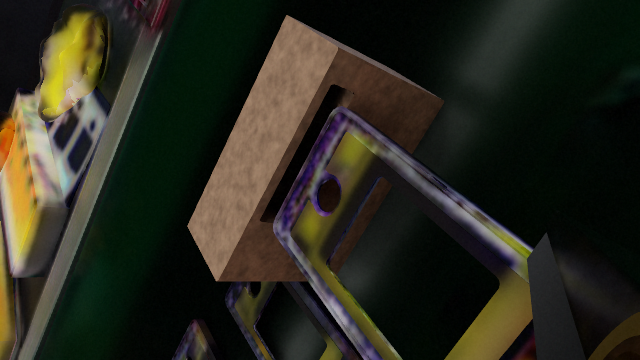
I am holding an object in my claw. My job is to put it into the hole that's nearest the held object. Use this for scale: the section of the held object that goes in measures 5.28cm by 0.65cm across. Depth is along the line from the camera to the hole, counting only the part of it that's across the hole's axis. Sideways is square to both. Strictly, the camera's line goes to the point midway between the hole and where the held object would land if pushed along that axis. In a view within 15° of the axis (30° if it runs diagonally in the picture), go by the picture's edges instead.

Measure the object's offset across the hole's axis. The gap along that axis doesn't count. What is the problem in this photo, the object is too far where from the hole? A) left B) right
A
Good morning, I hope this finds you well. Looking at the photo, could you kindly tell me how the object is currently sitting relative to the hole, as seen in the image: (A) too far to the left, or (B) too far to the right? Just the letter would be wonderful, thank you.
A
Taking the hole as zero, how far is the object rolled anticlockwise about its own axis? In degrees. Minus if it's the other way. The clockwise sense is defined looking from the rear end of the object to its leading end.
+1
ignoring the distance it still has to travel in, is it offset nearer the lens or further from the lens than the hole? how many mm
nearer the lens, 1.7 mm
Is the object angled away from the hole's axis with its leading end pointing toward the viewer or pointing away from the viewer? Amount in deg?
Away, 1 degree
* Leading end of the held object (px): (307, 169)
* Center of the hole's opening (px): (305, 159)
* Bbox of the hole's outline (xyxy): [258, 83, 355, 224]
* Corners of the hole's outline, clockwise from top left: (332, 83), (355, 93), (283, 224), (258, 221)
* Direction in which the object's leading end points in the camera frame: [-0.51, -0.53, 0.68]
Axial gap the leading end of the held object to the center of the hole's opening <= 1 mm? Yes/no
No
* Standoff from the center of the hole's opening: 5.9 mm
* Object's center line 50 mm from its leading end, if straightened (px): (395, 262)
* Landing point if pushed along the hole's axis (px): (299, 160)
